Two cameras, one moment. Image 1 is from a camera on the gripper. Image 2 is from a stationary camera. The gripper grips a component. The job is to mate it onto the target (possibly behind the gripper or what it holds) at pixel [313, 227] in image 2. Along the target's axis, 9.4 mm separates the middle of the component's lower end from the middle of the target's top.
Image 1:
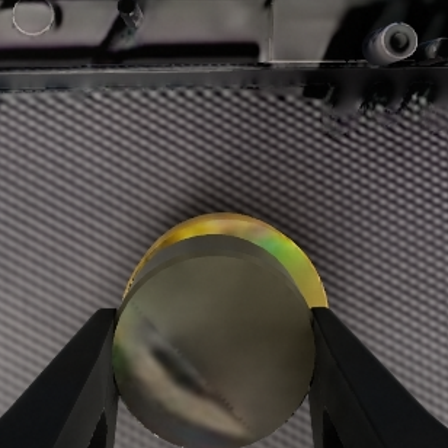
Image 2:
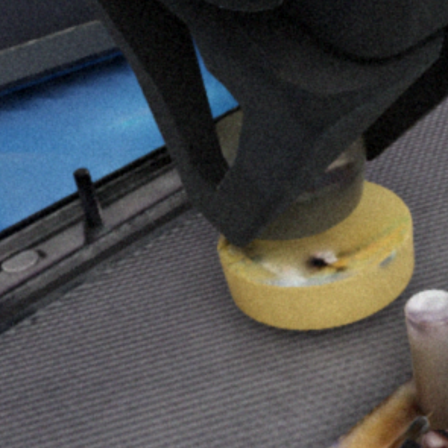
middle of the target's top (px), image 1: (225, 325)
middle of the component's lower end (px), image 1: (213, 323)
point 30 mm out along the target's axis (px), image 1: (238, 395)
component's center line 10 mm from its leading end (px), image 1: (214, 354)
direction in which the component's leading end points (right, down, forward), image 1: [-0.03, -0.08, 1.00]
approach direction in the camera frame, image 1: [-0.05, 0.08, 1.00]
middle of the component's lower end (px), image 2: (284, 188)
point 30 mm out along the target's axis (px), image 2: (288, 92)
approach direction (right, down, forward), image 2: [0.17, 0.87, 0.47]
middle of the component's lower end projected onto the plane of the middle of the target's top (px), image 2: (292, 228)
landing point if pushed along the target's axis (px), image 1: (211, 307)
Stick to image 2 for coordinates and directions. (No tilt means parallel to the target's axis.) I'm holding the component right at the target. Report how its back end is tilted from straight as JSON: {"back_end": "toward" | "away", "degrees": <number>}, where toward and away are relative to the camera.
{"back_end": "toward", "degrees": 8}
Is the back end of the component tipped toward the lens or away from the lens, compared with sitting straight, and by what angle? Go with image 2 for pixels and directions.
Toward the lens, 8°
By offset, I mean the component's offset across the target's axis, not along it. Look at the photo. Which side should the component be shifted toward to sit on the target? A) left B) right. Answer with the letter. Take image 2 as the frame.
B
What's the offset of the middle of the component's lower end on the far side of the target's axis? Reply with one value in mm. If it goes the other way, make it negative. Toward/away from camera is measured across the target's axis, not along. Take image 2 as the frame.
+1.1
